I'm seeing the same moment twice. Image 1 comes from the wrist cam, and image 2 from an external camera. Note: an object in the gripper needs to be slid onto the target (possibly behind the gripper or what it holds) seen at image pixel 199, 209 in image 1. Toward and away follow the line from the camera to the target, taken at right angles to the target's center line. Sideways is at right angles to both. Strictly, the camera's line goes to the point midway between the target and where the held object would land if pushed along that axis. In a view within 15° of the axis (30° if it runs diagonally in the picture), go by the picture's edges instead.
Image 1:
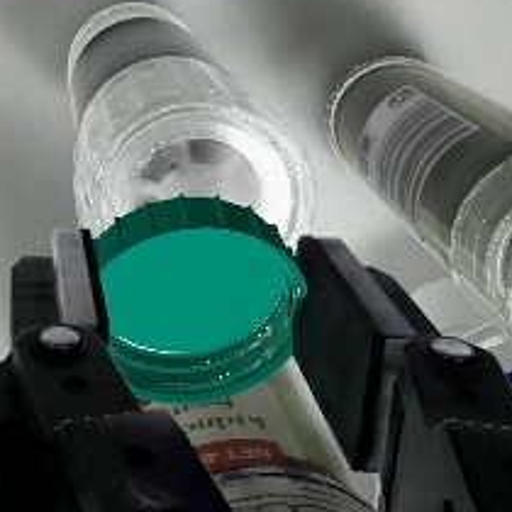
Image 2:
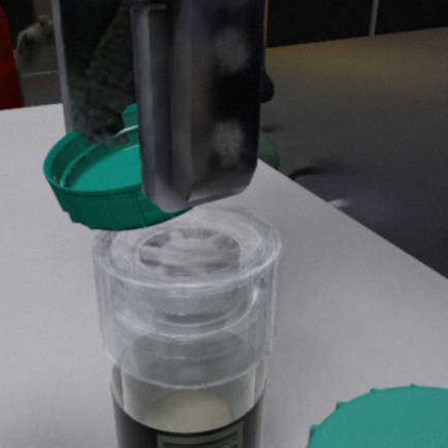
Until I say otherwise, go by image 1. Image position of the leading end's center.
(183, 277)
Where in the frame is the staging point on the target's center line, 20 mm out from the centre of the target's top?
(218, 251)
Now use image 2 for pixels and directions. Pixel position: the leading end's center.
(147, 183)
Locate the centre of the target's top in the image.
(188, 231)
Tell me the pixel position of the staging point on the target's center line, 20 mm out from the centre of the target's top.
(186, 154)
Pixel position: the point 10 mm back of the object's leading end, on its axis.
(134, 146)
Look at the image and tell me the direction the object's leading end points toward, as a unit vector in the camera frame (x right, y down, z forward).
[0.20, 0.79, 0.58]
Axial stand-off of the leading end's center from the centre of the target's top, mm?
13.0 mm
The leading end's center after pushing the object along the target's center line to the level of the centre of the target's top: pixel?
(149, 232)
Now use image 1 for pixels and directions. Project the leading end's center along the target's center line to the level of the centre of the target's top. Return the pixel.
(173, 248)
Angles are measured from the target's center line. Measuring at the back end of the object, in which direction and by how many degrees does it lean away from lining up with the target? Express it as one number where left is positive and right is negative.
+6°
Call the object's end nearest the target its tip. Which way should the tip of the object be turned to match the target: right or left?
Left
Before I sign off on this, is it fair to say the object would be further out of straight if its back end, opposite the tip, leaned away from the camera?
Yes
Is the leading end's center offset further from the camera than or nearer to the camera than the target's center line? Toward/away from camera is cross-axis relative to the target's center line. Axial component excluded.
further
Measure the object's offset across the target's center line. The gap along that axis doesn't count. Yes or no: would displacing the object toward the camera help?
Yes
